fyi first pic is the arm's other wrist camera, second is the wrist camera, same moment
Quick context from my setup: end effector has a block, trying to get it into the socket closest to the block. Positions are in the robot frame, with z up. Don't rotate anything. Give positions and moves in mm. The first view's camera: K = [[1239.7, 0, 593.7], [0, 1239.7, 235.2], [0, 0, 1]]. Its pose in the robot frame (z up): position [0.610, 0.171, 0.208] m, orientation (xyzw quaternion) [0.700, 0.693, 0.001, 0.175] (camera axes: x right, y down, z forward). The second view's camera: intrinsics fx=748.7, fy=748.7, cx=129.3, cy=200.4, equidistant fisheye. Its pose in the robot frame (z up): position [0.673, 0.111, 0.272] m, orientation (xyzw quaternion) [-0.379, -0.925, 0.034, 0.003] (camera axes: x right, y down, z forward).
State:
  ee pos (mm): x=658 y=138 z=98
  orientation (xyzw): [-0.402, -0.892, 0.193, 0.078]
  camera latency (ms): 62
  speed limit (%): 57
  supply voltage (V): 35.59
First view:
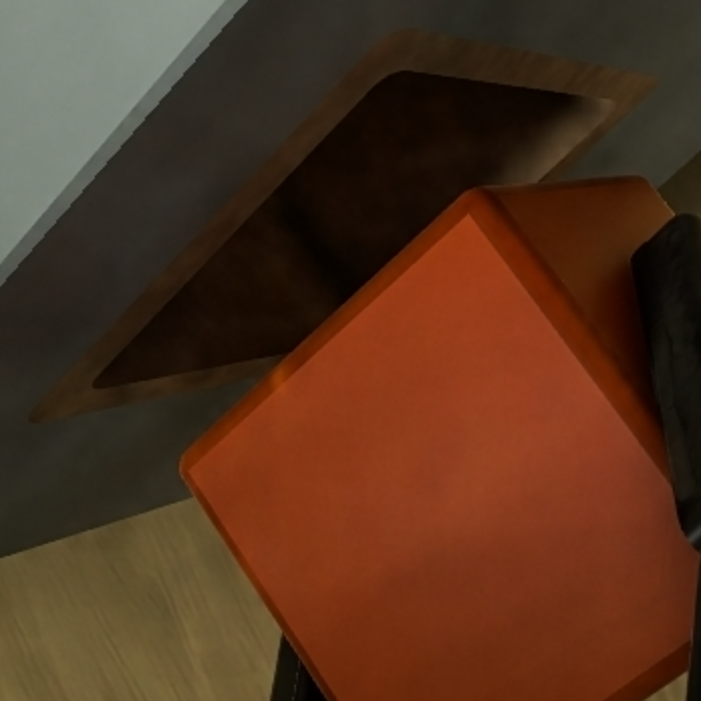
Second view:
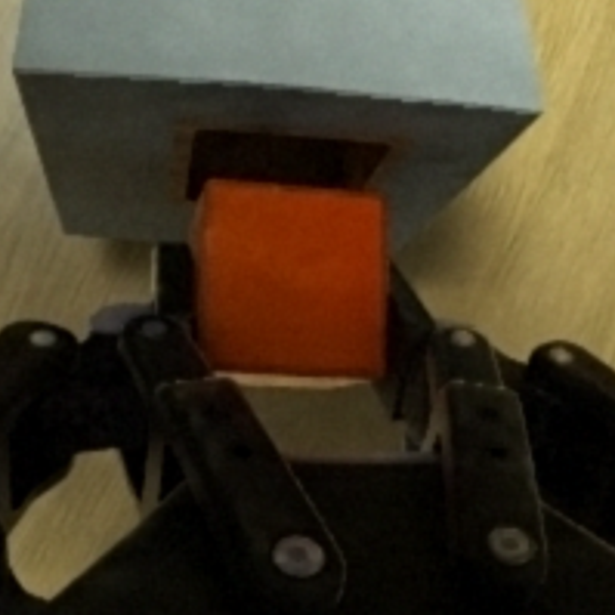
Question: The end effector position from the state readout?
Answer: x=658 y=138 z=98
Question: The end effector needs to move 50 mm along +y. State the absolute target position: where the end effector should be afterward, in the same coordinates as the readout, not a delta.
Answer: x=658 y=188 z=98
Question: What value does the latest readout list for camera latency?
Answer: 62 ms
